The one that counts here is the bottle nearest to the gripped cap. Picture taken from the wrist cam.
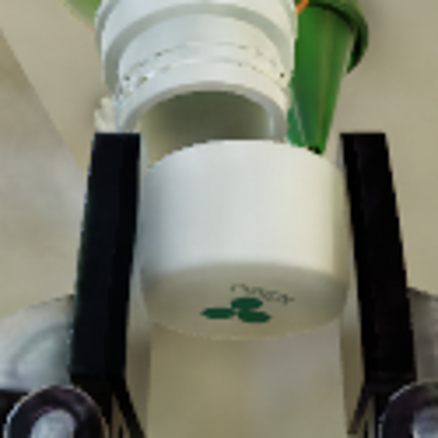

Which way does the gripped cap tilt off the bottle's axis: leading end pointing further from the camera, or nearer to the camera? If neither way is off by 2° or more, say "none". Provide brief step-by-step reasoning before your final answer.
If it were straight, the gripped cap would be seen about 57° from end-on
It's seen about 61° from end-on
Its rear end leans 61 - 57 = 4° further from the camera, so its leading end points nearer to the camera
Final answer: Nearer
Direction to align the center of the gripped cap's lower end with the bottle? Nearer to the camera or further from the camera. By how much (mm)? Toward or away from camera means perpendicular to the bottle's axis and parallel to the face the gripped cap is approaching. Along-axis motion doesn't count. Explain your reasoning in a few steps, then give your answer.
Leading end at (244, 191), bottle at (204, 135)
Gap along the axis ≈ 10.1 mm
Pushed straight on, it lands at (238, 134)
Its miss has a component of 1.5 px further from the camera
Scale that way ≈ 4.01 px/mm
Offset = 1.5 / 4.01 = 0.4 mm
Final answer: Nearer, 0.4 mm
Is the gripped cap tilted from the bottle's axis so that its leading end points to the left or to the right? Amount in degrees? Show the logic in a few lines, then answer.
Leading end at (244, 191)
10 mm back along its center line: (244, 255)
If it were straight, that would be at (250, 253)
The difference has a component of 6.5 px to the left
At about 7.34 px/mm, that's 6.5 / 7.34 = 0.9 mm
Its rear end leans asin(0.9 / 10) = 5° that way, so its leading end points to the right
Final answer: Right, 5°
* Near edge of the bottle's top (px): (197, 81)
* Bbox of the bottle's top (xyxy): [119, 82, 287, 182]
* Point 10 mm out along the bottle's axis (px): (208, 192)
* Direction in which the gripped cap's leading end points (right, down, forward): [0.02, -0.88, 0.47]
